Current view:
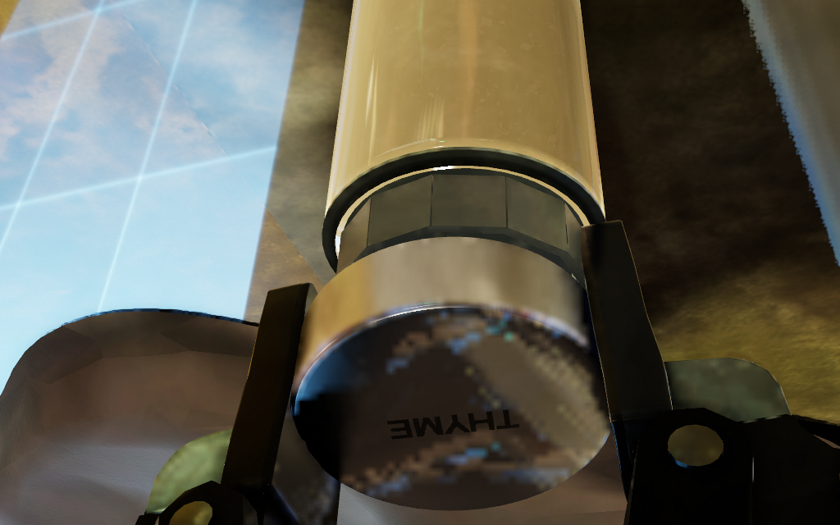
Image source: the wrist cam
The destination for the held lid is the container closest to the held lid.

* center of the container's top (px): (463, 304)
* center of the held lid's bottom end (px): (451, 352)
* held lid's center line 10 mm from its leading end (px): (452, 406)
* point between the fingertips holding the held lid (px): (453, 294)
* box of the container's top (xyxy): [335, 225, 592, 366]
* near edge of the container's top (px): (465, 223)
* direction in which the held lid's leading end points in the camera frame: [0.01, -0.65, 0.76]
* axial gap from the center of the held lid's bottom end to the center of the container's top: 6.2 mm
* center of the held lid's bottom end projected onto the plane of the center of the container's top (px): (451, 316)
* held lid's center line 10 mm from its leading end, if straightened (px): (450, 415)

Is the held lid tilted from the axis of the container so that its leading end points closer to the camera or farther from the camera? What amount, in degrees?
13.0 degrees farther

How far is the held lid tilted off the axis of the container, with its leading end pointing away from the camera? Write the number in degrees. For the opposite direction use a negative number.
13.0

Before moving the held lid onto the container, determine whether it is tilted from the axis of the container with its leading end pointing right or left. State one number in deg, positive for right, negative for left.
-2.1

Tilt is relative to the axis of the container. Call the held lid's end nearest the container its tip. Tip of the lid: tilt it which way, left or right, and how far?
2.1° to the right

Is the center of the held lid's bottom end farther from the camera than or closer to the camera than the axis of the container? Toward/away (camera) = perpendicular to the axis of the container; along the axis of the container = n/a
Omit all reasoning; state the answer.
farther

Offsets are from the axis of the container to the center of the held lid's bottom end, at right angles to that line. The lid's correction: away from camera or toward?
Toward the camera.
